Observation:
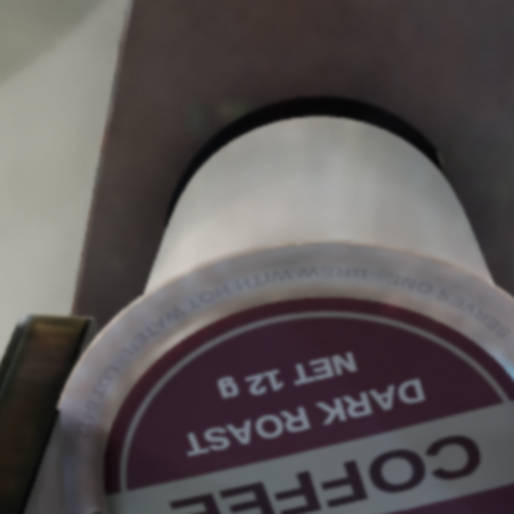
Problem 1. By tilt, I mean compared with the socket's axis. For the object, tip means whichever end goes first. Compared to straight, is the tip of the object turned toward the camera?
Yes
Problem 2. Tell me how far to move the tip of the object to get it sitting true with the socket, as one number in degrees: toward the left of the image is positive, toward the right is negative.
7°
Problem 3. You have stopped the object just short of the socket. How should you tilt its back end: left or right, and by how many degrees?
Right, 7°
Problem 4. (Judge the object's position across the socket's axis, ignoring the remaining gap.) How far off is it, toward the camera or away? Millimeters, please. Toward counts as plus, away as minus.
+2.6 mm
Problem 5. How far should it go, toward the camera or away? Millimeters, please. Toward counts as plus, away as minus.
-2.6 mm
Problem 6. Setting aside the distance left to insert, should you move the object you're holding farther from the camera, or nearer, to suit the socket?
Farther
